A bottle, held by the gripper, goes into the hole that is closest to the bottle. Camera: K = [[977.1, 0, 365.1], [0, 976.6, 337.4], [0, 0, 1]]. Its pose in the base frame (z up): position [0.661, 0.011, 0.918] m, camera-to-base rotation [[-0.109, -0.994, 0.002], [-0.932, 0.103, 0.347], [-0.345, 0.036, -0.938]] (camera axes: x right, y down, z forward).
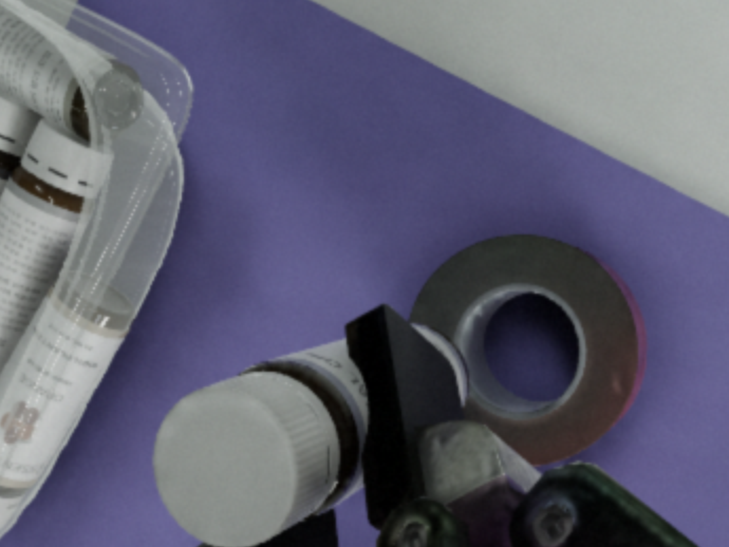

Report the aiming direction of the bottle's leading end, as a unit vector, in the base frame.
[0.07, -0.03, -1.00]
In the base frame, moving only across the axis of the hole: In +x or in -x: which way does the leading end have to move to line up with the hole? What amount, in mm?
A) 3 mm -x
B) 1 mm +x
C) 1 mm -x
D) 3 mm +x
D
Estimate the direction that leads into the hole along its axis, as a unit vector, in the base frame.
[0.00, 0.00, -1.00]
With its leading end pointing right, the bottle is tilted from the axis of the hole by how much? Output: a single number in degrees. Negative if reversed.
1
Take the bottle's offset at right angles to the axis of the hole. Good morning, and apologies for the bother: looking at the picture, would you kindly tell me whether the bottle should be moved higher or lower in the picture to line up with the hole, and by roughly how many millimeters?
Higher, by 5 mm
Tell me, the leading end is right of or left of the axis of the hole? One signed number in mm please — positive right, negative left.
-15
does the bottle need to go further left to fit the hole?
no
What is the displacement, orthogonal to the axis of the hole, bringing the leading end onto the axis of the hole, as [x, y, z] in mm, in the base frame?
[2.8, -15.9, 0.0]
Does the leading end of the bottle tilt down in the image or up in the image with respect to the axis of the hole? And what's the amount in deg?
up, 4 deg
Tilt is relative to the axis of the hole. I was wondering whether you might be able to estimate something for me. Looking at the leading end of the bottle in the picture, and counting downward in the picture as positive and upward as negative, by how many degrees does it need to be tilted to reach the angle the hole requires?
+4°
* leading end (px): (415, 380)
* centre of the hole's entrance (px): (519, 351)
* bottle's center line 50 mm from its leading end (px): (309, 429)
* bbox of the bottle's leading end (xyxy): [361, 322, 471, 437]
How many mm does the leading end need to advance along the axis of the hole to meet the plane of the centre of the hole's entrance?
Hard to tell from nearly end-on: about 16 to 39 mm. A side view would help.
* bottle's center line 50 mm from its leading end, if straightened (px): (317, 405)
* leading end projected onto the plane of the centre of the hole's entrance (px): (451, 371)
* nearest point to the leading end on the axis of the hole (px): (491, 358)
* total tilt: 4 deg
